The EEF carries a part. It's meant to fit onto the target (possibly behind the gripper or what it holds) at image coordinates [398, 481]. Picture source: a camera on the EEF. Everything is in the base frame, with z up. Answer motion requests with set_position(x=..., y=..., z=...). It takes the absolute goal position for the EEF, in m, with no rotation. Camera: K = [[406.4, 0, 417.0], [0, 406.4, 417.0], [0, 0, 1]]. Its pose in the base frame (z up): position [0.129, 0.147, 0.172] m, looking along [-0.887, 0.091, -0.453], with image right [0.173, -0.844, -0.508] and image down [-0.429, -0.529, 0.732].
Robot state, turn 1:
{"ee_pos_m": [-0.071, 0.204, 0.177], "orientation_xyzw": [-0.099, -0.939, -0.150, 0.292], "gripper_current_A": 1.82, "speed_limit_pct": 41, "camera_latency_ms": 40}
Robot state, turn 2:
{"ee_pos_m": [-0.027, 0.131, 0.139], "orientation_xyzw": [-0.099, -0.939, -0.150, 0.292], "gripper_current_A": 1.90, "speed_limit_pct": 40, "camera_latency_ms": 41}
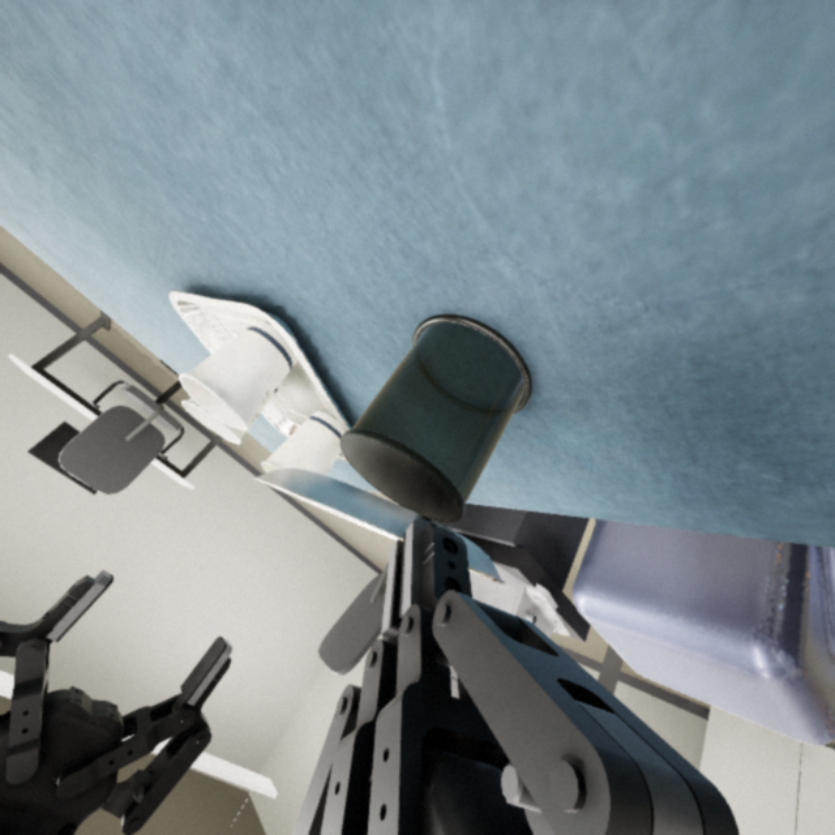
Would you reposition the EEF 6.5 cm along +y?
set_position(x=-0.027, y=0.196, z=0.139)
